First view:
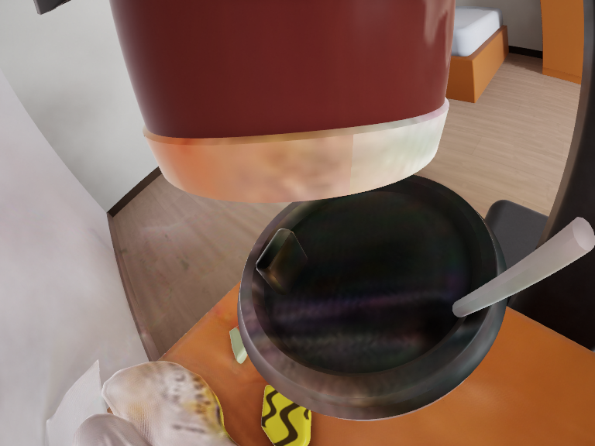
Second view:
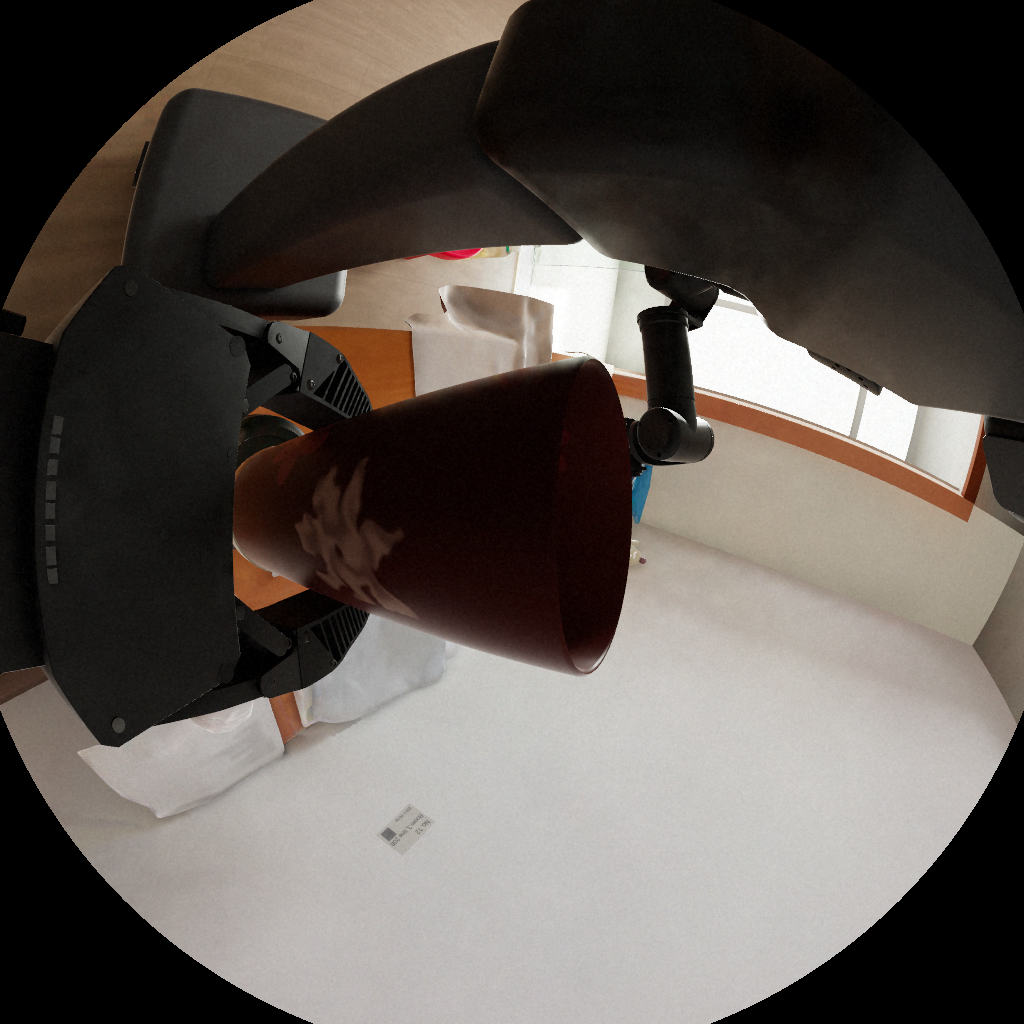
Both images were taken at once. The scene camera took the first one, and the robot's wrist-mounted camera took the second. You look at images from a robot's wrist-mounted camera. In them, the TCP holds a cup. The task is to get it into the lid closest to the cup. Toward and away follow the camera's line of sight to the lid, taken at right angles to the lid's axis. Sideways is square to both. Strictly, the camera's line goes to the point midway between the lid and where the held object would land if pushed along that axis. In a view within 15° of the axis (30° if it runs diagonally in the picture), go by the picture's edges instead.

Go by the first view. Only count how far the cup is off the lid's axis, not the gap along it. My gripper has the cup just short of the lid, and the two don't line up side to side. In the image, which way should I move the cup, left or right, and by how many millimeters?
Right, 4.3 mm
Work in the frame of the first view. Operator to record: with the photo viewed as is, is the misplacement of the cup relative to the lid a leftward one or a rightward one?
Leftward
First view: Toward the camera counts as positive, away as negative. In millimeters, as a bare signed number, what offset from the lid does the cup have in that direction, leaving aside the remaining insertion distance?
-10.4
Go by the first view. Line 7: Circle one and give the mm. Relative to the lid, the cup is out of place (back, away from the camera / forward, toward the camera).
Back, away from the camera, 10.4 mm
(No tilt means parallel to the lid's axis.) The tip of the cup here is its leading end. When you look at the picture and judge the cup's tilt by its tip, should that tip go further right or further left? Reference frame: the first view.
The tip should go further right.
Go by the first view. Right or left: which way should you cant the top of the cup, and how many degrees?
Left, 16 degrees
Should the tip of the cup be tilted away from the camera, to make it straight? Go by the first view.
Yes
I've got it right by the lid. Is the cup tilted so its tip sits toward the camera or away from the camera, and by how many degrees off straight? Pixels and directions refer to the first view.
Tip toward the camera, 5°
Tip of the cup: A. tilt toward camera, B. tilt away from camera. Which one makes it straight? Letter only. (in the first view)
B
